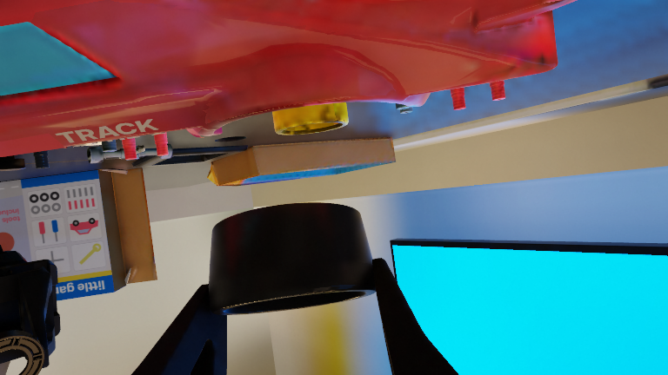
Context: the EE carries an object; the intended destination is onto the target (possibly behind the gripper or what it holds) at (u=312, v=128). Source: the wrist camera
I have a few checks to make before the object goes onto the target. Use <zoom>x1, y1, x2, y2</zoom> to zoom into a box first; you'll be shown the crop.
<zoom>140, 110, 390, 360</zoom>
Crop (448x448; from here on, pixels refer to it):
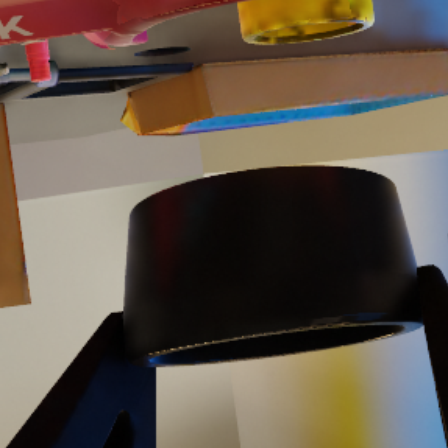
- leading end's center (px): (265, 206)
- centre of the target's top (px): (309, 33)
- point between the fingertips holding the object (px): (279, 310)
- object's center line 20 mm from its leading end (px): (278, 327)
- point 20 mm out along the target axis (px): (326, 164)
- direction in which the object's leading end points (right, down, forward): [-0.13, -0.94, 0.32]
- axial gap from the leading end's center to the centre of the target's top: 26.0 mm
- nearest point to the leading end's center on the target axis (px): (332, 203)
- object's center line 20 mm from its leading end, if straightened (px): (281, 324)
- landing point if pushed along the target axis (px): (244, 52)
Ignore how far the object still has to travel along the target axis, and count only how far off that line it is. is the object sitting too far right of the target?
no
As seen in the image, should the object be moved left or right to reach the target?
Right
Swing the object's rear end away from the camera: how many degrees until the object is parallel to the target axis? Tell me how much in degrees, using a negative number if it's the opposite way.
18.5
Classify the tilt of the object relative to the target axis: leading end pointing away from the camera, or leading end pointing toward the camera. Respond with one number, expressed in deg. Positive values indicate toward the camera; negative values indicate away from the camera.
-18.5
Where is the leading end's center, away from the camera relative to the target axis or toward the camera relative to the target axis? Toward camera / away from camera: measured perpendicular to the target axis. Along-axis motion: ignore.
away
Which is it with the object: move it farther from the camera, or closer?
Move it closer to the camera, 13.8 mm.
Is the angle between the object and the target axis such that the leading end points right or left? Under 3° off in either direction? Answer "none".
none
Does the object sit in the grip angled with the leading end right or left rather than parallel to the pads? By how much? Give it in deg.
left, 0.2°
